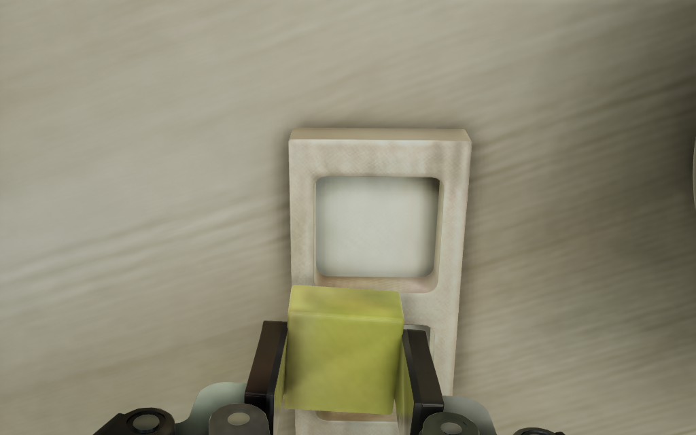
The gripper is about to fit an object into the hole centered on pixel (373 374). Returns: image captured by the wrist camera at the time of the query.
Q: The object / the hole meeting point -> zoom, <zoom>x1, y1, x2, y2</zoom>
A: <zoom>150, 75, 510, 435</zoom>
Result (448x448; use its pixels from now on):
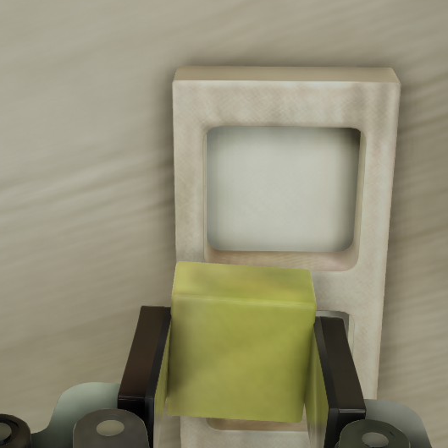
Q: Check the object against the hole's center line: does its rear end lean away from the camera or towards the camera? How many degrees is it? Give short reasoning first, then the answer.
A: If it were straight, the object would be seen about 32° from end-on
It's seen about 32° from end-on
Its rear end leans 32 - 32 = 0°
Answer: 0 degrees
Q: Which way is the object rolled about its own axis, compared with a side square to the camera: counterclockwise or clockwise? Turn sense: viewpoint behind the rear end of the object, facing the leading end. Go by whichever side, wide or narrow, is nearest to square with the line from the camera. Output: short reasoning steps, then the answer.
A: Across its leading end, its midline runs from [173, 318] to [304, 326]
Square to the camera, that would run from [173, 322] to [304, 321]
So it's rolled about 4° clockwise
Answer: clockwise
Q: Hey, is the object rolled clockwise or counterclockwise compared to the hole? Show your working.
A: Across its leading end, its midline runs from [173, 318] to [304, 326]
Matched to the hole, that would run from [173, 321] to [304, 322]
So it's rolled about 4° clockwise
Answer: clockwise
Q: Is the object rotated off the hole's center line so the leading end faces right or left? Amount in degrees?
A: 1 degree left
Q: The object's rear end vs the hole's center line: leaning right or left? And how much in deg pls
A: 1 degree right
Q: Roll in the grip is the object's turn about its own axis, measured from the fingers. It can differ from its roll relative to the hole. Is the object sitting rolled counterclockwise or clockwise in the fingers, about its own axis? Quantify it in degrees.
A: 0 degrees
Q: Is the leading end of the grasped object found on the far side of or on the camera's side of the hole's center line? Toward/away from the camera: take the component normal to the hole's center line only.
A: camera's side
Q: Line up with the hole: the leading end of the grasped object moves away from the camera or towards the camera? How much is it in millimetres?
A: 26.1 mm away
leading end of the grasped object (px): [239, 322]
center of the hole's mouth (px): [278, 373]
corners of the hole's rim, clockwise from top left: [203, 309], [356, 311], [348, 432], [205, 430]
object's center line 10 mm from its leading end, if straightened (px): [238, 345]
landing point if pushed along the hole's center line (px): [240, 289]
